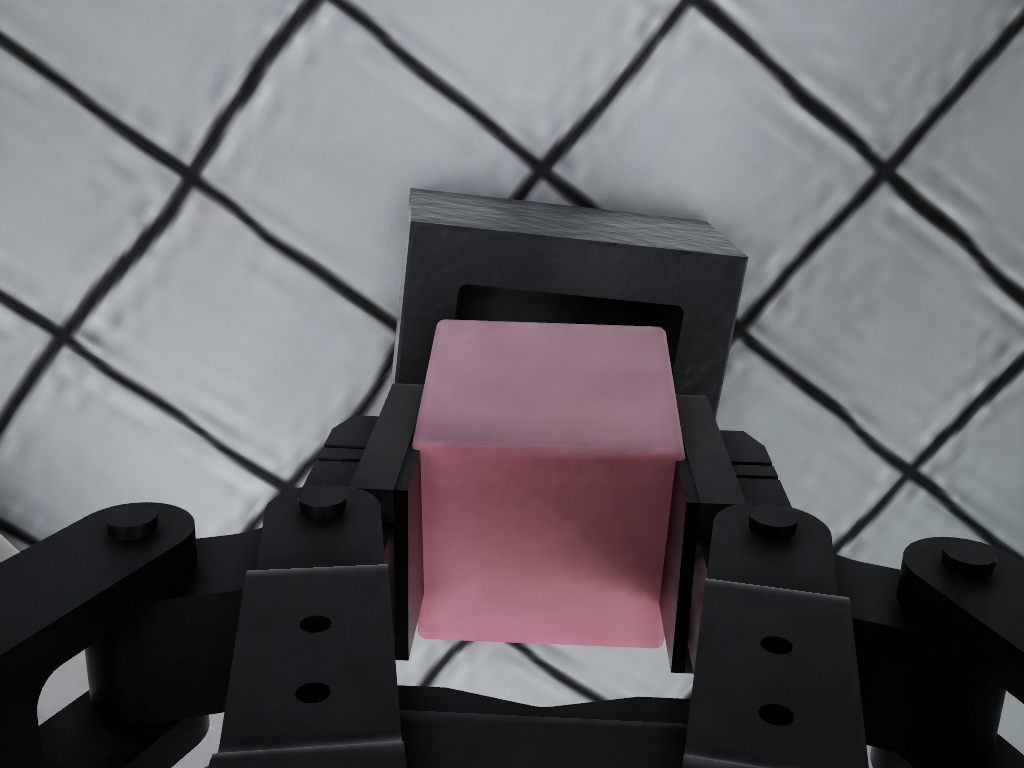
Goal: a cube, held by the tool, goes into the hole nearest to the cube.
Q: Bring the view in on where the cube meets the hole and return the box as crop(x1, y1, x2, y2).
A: crop(310, 200, 830, 720)
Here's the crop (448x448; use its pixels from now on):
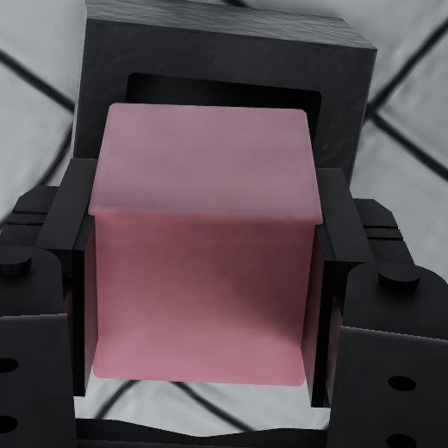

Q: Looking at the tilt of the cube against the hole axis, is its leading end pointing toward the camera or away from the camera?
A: toward

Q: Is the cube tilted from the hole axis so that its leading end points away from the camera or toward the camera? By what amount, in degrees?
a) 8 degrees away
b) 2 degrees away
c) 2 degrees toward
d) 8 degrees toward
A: d

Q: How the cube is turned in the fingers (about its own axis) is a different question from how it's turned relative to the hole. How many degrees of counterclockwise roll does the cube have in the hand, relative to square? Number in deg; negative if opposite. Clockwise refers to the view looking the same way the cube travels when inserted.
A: 0

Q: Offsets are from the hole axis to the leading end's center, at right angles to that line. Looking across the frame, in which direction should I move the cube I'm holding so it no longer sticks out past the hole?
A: To the right.

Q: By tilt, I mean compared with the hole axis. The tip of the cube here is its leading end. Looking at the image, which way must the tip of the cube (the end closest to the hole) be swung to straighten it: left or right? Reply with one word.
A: left

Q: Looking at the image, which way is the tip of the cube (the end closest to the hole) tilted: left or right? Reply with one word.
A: right

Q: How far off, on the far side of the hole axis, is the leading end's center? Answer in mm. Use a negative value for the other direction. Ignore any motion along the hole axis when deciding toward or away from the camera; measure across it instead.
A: -3.0

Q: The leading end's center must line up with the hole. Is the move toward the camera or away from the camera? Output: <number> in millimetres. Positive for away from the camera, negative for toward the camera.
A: 3.0

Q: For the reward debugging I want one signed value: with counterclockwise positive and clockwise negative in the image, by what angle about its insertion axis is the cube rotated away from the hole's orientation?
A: 7°

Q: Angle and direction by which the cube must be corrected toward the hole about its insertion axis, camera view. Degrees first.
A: 7° clockwise

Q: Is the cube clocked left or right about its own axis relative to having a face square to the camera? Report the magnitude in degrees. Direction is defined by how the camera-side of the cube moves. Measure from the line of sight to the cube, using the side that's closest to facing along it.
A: 1 degree right
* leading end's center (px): (204,184)
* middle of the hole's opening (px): (213,171)
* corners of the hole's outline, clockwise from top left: (128,71), (323,91), (291,263), (107,248)
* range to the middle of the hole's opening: 18.4 cm
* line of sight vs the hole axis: 22 degrees
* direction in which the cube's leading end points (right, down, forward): [0.04, -0.51, 0.86]
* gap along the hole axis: 11.6 mm
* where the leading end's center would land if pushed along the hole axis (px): (197,161)
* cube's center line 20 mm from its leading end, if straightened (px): (219,232)
